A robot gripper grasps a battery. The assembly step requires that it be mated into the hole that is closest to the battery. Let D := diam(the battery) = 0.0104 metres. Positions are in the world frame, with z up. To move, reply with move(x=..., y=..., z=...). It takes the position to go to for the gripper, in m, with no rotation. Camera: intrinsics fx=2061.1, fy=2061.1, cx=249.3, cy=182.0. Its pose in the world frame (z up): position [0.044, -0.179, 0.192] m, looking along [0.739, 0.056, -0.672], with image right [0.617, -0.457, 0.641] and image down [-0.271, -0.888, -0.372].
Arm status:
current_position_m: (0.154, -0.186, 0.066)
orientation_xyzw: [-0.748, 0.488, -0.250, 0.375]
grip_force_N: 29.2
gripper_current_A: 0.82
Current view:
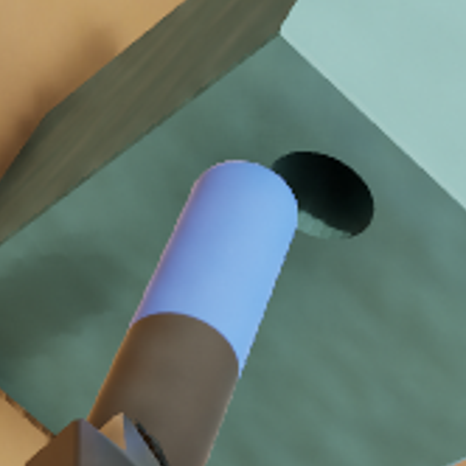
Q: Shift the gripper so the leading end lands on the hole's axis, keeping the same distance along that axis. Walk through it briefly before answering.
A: Now at (0.154, -0.186, 0.066)
Move by (0.003, -0.006, -0.001)
x: 0.154 + 0.003 = 0.157
y: -0.186 - 0.006 = -0.192
z: 0.066 - 0.001 = 0.065
So: move(x=0.157, y=-0.192, z=0.065)
